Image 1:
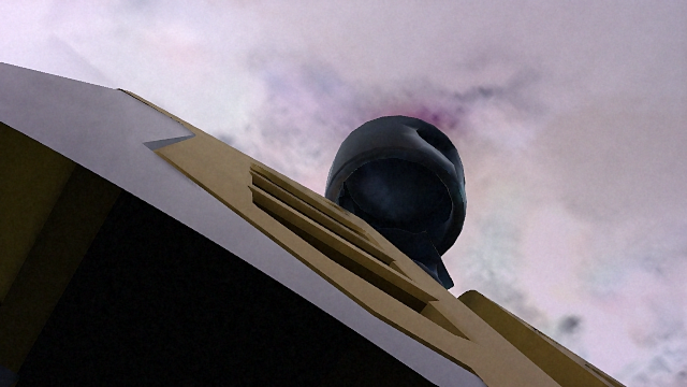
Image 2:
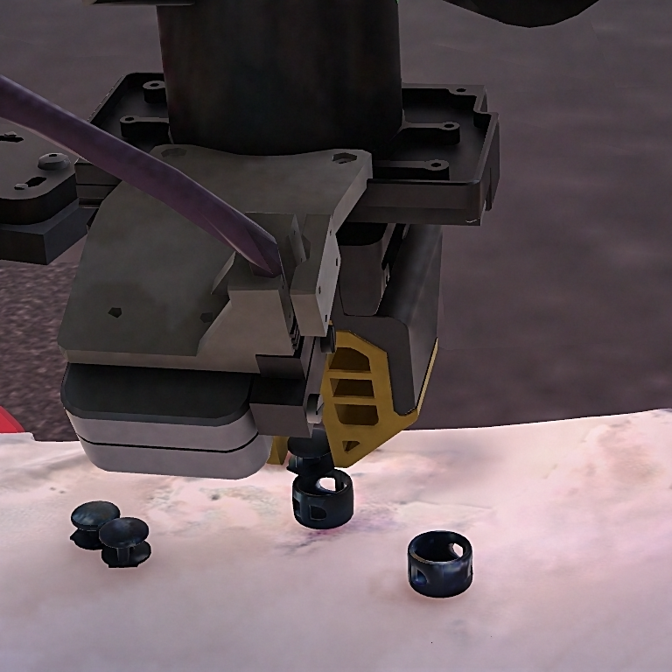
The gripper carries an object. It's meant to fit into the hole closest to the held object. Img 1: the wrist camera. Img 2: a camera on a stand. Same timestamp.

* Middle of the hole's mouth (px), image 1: (393, 213)
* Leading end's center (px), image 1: (388, 277)
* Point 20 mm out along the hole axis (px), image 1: (383, 320)
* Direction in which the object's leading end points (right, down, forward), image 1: [0.07, -0.41, 0.91]
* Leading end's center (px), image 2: (312, 463)
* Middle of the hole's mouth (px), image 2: (322, 482)
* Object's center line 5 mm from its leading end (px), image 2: (311, 448)
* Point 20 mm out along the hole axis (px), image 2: (318, 416)
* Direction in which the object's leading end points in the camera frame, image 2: [0.06, 0.86, 0.50]
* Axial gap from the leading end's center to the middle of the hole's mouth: 1 mm
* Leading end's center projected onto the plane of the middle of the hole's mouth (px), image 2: (313, 468)
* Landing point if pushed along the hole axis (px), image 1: (389, 270)
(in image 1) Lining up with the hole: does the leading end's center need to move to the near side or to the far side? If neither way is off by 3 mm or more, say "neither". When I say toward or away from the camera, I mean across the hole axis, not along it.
Near side
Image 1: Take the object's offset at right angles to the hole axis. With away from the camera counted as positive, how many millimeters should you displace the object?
-8 mm
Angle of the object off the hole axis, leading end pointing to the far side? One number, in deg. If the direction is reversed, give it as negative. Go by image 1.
3
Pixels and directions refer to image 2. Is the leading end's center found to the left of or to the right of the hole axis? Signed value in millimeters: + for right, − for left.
-2
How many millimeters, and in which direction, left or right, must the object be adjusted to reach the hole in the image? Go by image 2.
2 mm, right
